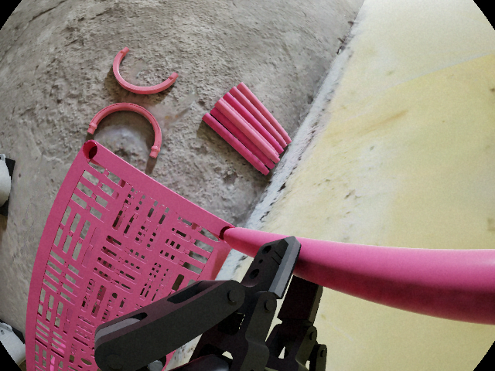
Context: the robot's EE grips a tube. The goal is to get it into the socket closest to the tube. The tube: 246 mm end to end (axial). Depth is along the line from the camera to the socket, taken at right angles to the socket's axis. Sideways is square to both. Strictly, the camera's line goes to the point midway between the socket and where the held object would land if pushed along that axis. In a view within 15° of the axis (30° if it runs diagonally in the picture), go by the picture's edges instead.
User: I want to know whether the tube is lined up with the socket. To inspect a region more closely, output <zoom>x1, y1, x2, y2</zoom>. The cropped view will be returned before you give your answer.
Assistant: <zoom>200, 170, 300, 270</zoom>
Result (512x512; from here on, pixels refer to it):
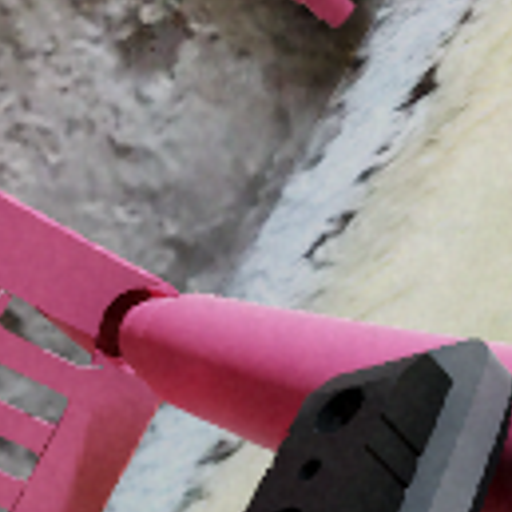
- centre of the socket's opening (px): [141, 331]
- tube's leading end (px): [155, 338]
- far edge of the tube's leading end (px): [186, 356]
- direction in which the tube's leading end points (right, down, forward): [-0.42, 0.12, 0.90]
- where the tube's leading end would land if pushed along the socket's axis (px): [144, 331]
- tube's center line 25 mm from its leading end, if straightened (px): [189, 358]
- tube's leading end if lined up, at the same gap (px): [152, 337]

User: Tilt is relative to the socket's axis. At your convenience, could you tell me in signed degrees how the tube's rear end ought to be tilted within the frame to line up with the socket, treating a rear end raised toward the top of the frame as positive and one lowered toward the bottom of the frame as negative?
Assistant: -4°

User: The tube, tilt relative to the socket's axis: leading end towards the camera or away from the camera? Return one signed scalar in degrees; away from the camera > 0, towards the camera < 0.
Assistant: -1
